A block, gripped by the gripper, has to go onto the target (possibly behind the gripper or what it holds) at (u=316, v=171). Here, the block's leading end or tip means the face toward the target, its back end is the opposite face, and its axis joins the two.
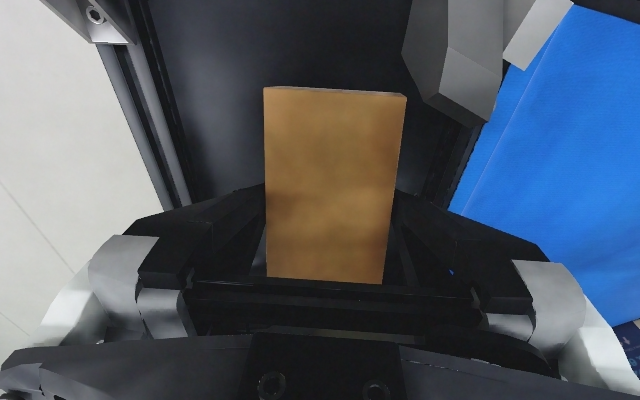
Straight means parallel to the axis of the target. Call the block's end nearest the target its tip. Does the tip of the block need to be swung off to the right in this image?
No.
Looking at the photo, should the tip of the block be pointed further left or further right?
It should be pointed further left.
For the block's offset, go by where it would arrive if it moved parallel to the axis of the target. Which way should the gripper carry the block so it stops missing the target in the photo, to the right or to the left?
It should carry it to the left.
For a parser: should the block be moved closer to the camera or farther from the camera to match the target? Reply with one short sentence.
It should be moved farther from the camera.
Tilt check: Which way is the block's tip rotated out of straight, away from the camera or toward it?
The tip is rotated 22° away from the camera.
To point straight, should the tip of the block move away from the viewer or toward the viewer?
toward
